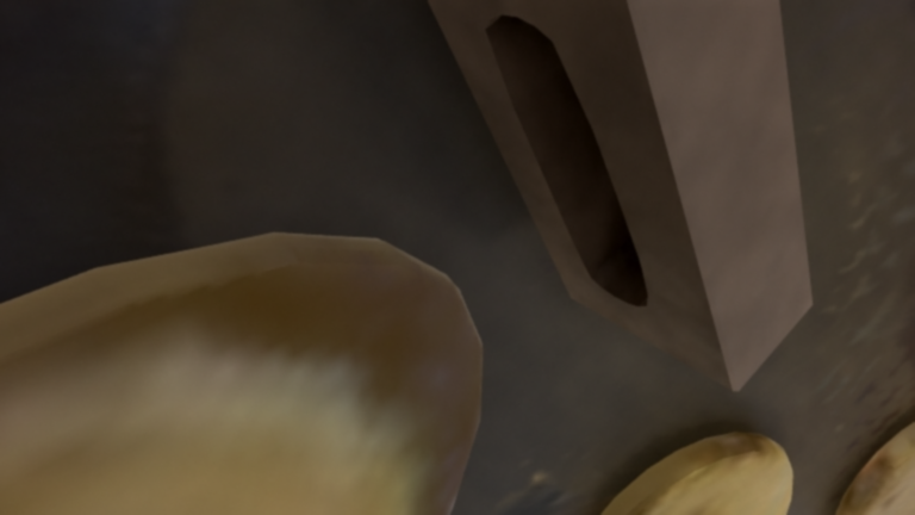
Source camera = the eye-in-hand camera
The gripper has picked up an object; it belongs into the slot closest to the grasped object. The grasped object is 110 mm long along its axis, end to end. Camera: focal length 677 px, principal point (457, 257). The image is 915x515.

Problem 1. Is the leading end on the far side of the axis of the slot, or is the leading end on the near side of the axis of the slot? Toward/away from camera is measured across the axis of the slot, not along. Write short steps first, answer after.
Leading end at (459, 305), slot at (577, 185)
Gap along the axis ≈ 19.8 mm
Pushed straight in, it lands at (585, 183)
Its miss has a component of 6.6 px to the near side
Scale that way ≈ 3.89 px/mm
Offset = 6.6 / 3.89 = 1.7 mm
=> near side
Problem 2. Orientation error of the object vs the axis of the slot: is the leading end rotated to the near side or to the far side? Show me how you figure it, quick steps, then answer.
If it were straight, the object would be seen about 79° from end-on
It's seen about 68° from end-on
Its tail end leans 79 - 68 = 11° to the near side, so its leading end points to the far side
=> far side
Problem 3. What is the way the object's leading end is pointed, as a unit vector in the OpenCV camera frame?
[0.66, -0.62, 0.43]
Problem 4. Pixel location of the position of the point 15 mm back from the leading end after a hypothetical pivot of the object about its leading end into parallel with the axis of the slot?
(351, 409)
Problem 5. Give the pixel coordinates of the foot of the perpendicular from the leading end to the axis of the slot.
(454, 304)
